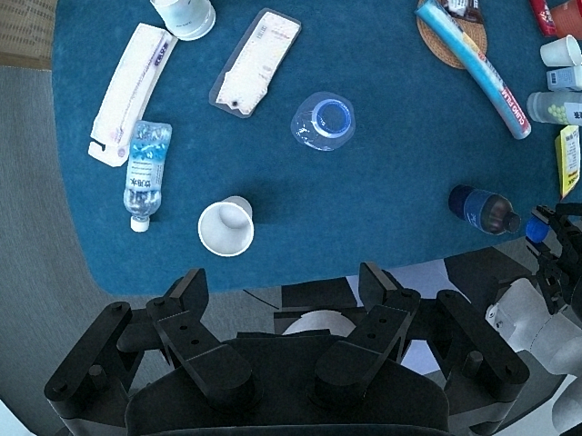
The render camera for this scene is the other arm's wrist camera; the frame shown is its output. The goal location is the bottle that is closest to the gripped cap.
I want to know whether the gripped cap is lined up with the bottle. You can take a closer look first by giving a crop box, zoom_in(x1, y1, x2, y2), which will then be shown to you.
zoom_in(480, 160, 580, 260)
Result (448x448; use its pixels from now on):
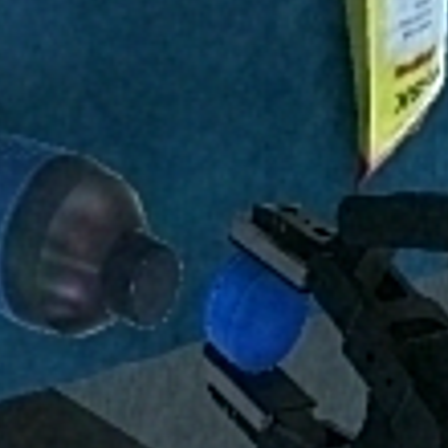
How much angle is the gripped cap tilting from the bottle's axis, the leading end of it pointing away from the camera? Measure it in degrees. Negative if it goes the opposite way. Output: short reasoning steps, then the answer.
If it were straight, the gripped cap would be seen about 57° from end-on
It's seen about 48° from end-on
Its back end leans 57 - 48 = 9° nearer to the camera, so its leading end points further from the camera
Answer: 9
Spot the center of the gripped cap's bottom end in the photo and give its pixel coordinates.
(246, 297)
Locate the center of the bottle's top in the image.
(157, 287)
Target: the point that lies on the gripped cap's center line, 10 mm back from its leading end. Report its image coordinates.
(265, 314)
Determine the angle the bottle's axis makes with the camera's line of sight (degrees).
52
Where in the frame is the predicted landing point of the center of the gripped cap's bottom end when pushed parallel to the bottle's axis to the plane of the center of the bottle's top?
(158, 258)
